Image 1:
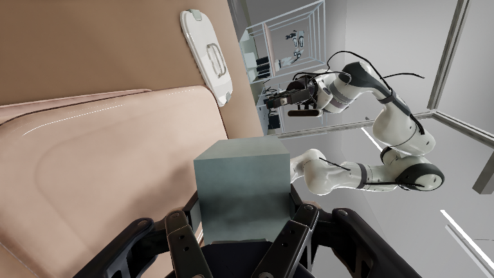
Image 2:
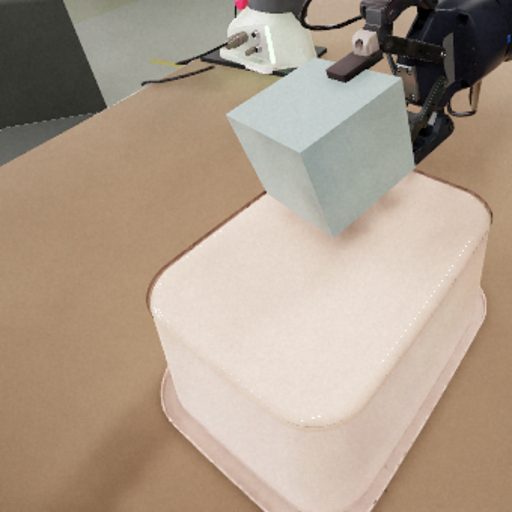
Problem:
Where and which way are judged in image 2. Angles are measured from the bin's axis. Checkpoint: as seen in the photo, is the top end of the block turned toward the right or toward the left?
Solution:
left
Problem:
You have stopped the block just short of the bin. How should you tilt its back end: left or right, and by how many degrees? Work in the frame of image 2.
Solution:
Right, 15°
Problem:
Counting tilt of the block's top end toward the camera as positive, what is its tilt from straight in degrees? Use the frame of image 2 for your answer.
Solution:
4°
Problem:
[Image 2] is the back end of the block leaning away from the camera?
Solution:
no
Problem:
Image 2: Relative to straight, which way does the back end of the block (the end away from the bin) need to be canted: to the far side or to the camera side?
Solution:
Far side
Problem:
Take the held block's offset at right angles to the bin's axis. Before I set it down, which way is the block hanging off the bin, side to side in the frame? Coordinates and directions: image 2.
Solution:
Right
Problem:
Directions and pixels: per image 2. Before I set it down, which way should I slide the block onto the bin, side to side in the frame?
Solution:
Left
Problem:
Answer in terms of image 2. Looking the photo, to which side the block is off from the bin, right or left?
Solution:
Right
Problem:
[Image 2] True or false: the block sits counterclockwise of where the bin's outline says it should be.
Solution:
False.
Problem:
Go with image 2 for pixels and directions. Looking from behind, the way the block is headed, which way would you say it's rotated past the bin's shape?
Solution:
Clockwise.
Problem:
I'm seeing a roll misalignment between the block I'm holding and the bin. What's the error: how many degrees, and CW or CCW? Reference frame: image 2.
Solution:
12° CW
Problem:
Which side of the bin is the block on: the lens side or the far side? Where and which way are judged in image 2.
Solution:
the far side
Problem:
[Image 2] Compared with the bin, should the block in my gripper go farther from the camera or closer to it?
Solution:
It should go closer to the camera.
